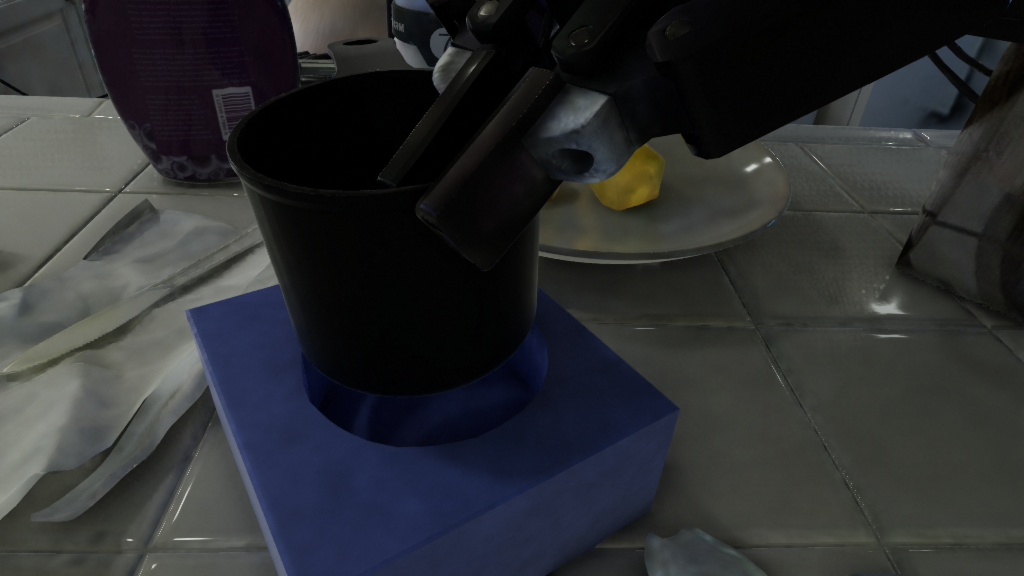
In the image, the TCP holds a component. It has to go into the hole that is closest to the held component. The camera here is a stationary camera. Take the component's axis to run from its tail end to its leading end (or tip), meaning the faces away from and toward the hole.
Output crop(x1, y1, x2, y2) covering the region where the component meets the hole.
crop(160, 0, 720, 560)
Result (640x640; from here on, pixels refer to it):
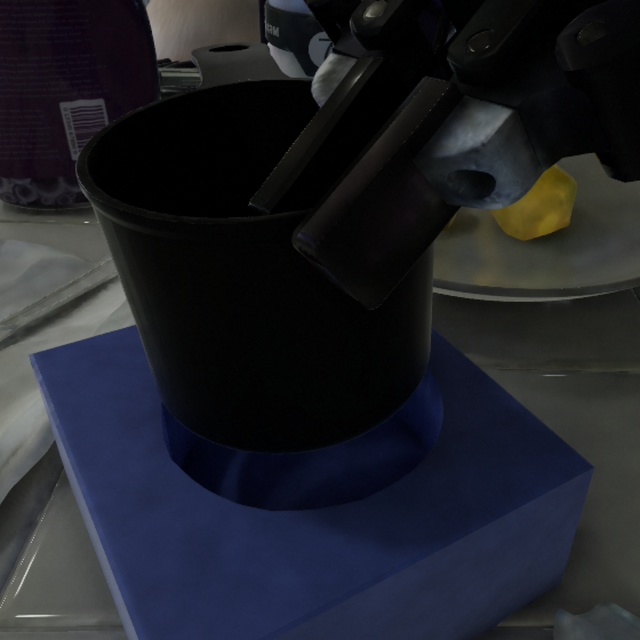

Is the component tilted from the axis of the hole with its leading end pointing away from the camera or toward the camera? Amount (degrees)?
Away, 1.2 deg

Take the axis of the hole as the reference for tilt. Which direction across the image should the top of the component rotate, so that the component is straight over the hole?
Right

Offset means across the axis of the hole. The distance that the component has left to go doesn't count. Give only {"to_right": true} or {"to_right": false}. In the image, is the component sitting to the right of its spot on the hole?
{"to_right": false}

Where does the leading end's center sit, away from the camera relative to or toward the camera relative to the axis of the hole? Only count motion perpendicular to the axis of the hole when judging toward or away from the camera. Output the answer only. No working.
Away

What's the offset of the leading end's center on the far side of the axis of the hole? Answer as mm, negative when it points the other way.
5
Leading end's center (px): (294, 363)
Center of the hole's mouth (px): (303, 401)
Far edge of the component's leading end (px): (291, 292)
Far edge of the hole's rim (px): (299, 321)
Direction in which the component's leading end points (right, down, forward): [0.01, 0.80, 0.60]
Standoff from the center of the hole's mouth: 9 mm
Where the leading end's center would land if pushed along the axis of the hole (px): (295, 389)
